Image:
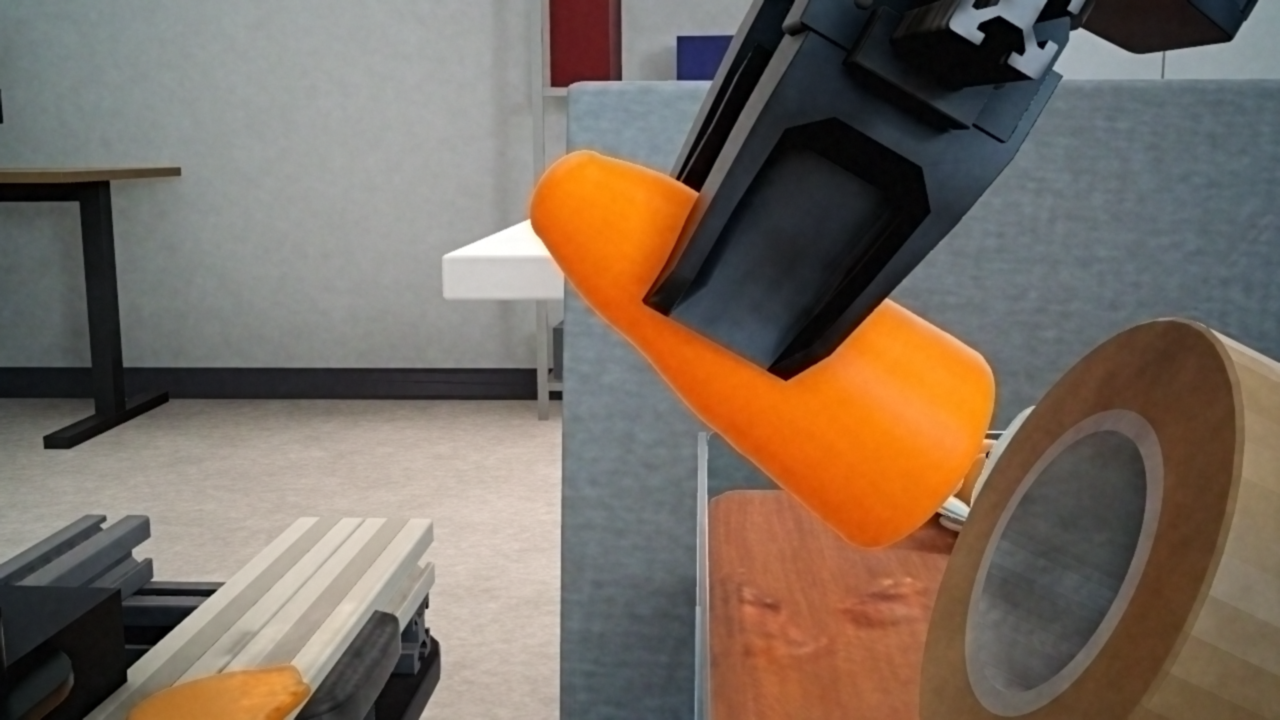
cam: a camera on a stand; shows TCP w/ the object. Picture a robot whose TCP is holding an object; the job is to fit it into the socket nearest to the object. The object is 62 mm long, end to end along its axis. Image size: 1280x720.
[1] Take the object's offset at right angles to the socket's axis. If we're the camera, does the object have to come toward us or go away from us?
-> toward us

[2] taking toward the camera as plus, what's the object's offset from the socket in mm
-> -7.8 mm

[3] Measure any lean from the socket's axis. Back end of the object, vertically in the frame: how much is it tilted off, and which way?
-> 7°, up

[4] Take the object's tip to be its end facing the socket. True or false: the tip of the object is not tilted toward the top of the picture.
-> True

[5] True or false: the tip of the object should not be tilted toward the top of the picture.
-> False

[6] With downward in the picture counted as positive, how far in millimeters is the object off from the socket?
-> -4.9 mm

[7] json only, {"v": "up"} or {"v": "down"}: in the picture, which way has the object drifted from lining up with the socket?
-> {"v": "up"}

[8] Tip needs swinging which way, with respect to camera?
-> Toward the camera.

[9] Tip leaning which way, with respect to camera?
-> Away from the camera.
